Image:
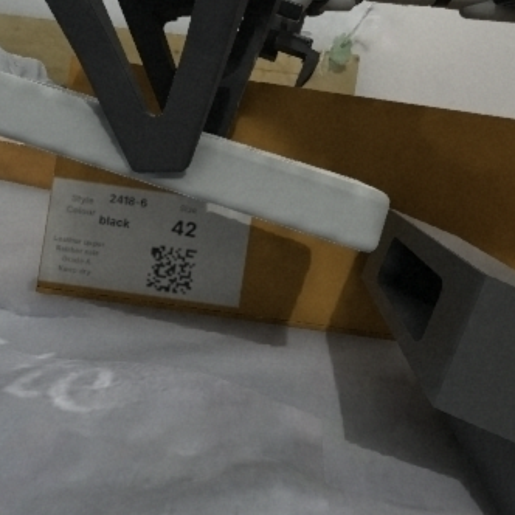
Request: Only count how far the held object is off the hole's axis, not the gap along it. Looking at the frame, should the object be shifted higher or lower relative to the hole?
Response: Lower
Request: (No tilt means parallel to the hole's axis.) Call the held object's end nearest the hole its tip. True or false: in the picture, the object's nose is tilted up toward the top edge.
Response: True
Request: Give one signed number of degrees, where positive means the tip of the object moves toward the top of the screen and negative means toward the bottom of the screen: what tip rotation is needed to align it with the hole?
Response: -5
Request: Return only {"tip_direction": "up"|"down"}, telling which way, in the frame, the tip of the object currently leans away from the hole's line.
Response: {"tip_direction": "up"}
